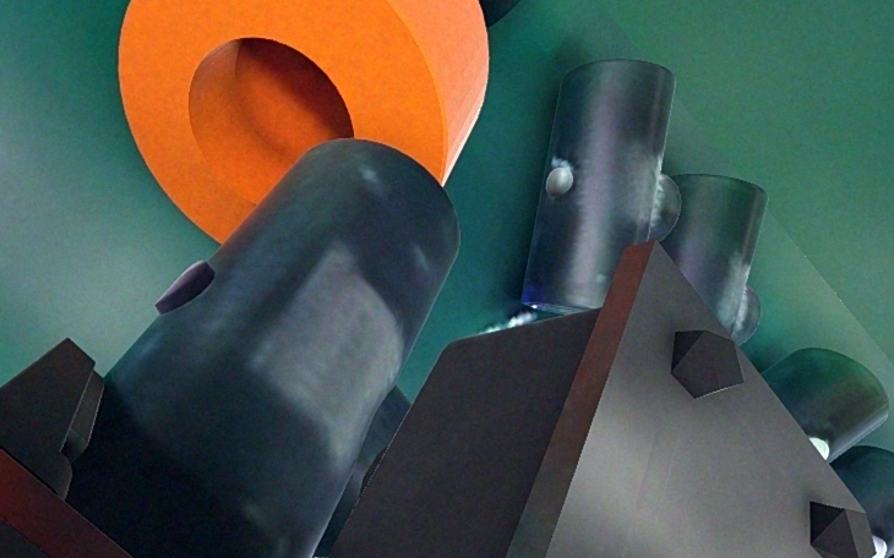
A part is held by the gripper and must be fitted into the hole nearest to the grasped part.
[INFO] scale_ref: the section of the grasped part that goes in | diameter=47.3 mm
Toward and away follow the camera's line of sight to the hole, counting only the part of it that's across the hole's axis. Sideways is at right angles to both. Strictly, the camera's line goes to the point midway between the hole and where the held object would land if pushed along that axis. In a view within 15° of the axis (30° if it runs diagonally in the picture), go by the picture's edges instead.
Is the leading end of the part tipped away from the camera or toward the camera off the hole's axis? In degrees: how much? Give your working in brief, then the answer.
Leading end at (370, 218)
50 mm back along its center line: (276, 358)
If it were straight, that would be at (287, 351)
The difference has a component of 13.3 px away from the camera
At about 3.05 px/mm, that's 13.3 / 3.05 = 4.4 mm
Its tail end leans asin(4.4 / 50) = 5° that way, so its leading end points toward the camera
Answer: 5° toward

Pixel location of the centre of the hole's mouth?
(267, 132)

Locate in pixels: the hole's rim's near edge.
(314, 62)

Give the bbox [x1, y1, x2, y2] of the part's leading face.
[289, 135, 461, 288]

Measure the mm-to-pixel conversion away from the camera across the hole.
2.8

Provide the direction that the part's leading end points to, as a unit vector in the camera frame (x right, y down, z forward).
[0.46, -0.64, 0.61]

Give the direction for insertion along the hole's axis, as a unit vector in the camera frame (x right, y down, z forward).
[0.42, -0.61, 0.68]

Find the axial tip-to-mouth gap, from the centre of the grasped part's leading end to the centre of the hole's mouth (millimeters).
17.4

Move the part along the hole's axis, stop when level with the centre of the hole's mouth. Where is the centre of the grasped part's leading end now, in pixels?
(390, 185)

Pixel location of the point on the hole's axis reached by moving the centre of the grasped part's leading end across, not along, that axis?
(238, 160)

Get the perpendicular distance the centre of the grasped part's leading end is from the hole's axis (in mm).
38.4

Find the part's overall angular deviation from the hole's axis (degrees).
5
